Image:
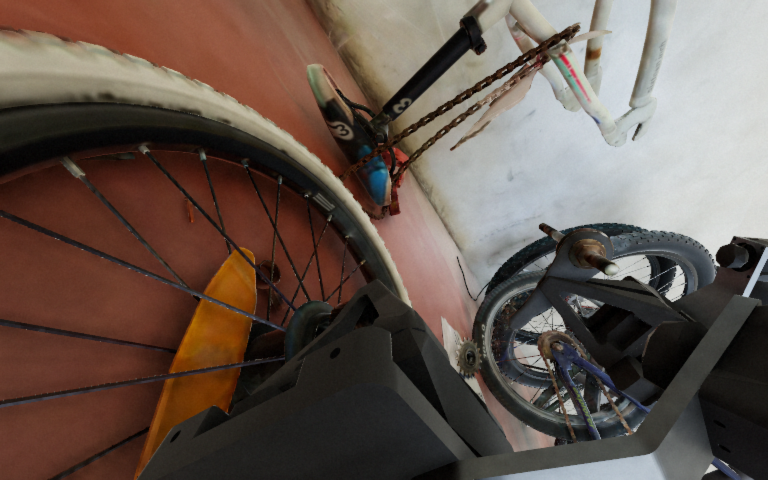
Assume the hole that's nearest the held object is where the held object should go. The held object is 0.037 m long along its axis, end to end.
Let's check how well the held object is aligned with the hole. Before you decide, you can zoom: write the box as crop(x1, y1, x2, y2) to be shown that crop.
crop(240, 250, 400, 410)
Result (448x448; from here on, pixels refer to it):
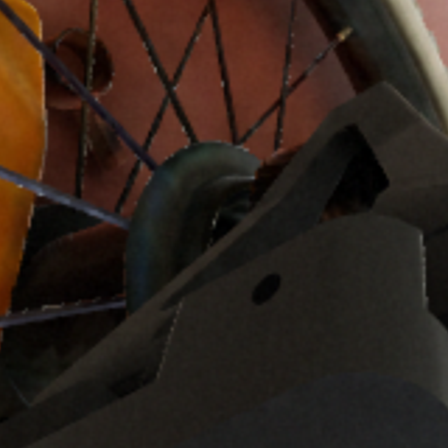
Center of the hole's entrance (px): (268, 266)
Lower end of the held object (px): (284, 205)
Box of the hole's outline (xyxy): [212, 184, 317, 357]
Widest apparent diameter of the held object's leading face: 109 px
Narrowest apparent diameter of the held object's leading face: 76 px
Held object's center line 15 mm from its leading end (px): (335, 192)
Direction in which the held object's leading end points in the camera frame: [-0.79, 0.34, 0.52]
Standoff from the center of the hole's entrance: 3.8 mm
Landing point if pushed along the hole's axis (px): (271, 210)
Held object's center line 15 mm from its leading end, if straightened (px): (341, 187)
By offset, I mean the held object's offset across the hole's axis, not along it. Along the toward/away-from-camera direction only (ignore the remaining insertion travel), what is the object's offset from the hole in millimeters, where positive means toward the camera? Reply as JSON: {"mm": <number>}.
{"mm": -5.2}
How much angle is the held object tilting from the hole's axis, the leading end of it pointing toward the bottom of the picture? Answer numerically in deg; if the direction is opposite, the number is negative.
-3
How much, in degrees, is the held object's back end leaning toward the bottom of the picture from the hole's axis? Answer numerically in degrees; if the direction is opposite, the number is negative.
3
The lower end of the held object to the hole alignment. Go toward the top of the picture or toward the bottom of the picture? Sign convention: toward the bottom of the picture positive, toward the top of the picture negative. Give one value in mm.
11.0
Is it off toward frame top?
Yes
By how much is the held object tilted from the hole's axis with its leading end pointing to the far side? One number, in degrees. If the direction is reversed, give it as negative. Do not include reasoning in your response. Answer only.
9
